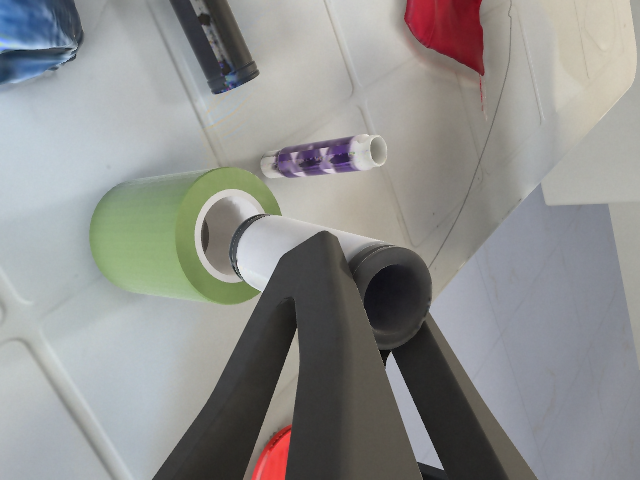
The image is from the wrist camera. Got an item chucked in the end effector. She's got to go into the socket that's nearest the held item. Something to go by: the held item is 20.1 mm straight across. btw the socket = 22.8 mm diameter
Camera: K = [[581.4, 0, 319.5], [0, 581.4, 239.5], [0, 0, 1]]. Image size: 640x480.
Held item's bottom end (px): (262, 249)
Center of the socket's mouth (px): (234, 235)
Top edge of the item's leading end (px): (265, 213)
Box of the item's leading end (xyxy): [228, 213, 294, 285]
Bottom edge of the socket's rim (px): (233, 275)
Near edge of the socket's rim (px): (200, 235)
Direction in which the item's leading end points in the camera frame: [-0.52, -0.15, 0.84]
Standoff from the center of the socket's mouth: 13.0 mm
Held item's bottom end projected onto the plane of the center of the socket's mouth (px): (232, 249)
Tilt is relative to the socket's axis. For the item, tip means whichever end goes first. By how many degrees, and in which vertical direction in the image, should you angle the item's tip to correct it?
8° down
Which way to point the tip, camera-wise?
Toward the camera.
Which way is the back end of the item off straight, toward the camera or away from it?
Toward the camera, by 14°.
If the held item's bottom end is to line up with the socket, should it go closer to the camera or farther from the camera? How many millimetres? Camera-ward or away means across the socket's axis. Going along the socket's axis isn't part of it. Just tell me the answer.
Farther, 0.5 mm
